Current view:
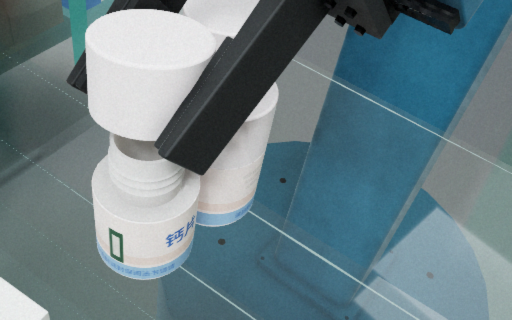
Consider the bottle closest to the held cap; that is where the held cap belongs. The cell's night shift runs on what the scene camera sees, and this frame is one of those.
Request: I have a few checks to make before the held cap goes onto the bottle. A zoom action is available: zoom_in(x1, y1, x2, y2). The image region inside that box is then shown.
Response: zoom_in(40, 10, 260, 230)
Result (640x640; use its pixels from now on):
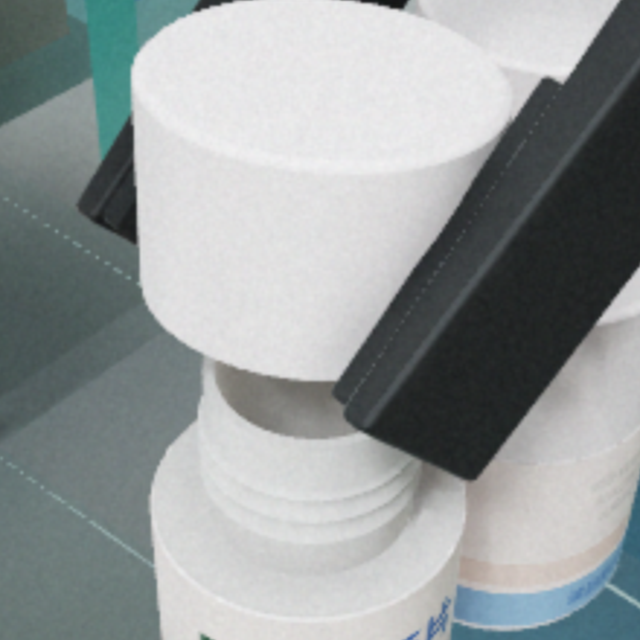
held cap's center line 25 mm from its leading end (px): (326, 85)
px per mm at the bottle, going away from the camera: 5.9
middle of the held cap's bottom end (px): (320, 280)
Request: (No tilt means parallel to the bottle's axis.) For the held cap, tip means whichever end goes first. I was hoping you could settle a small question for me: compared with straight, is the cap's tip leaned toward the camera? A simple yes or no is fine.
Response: Yes
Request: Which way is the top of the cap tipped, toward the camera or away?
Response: away
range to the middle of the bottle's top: 19.6 cm
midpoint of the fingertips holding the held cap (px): (274, 338)
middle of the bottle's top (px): (314, 367)
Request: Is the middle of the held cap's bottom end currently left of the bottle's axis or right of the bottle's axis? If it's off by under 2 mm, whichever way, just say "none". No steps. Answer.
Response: none
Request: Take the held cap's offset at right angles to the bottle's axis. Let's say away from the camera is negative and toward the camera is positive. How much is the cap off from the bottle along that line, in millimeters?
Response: -4.9 mm
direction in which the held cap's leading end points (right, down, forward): [-0.15, 0.78, 0.61]
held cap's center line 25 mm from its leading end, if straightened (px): (324, 104)
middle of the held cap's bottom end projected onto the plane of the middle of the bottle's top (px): (318, 339)
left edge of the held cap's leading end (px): (141, 271)
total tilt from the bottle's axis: 8.7°
